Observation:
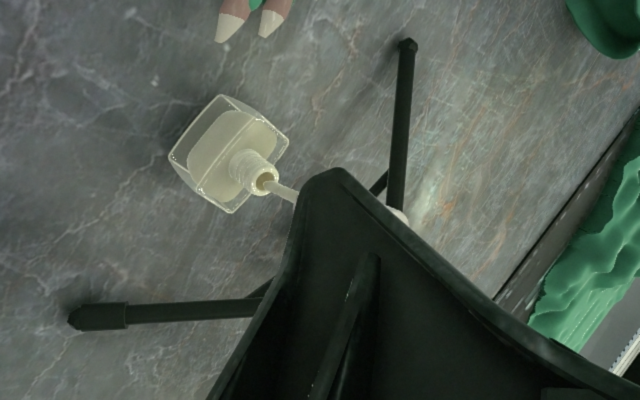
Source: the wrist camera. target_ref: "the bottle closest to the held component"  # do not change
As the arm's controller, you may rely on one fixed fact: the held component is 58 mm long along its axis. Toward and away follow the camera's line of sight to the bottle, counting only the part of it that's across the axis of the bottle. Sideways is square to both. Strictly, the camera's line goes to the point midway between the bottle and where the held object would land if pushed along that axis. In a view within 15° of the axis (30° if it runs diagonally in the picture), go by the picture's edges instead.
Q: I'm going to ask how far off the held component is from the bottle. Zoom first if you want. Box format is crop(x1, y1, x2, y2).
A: crop(240, 150, 340, 250)
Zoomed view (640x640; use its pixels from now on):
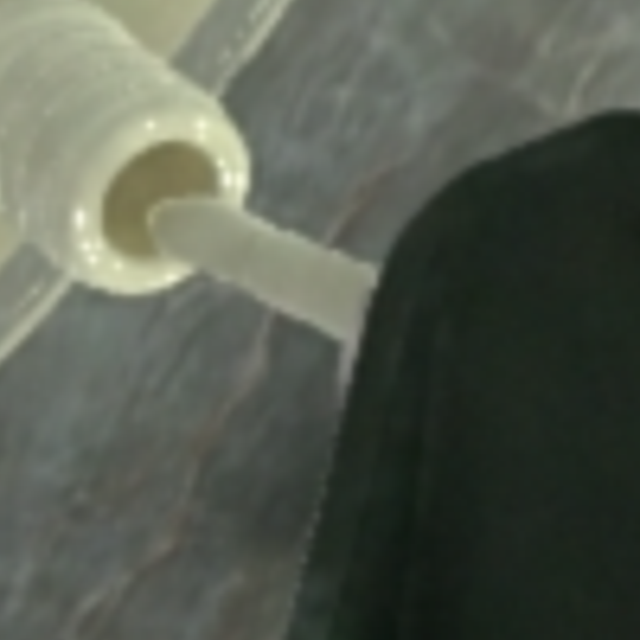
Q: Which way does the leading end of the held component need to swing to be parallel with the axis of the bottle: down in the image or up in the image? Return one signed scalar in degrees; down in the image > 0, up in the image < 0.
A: -7
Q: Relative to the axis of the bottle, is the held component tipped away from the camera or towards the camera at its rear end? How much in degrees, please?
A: towards, 6 degrees
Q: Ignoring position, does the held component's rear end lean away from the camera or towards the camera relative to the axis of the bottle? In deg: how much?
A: towards, 6 degrees
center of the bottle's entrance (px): (161, 202)
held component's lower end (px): (166, 215)
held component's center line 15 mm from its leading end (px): (328, 290)
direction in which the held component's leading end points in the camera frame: [-0.60, -0.27, 0.75]
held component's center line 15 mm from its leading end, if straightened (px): (326, 334)
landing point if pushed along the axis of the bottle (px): (154, 206)
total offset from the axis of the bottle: 0 mm
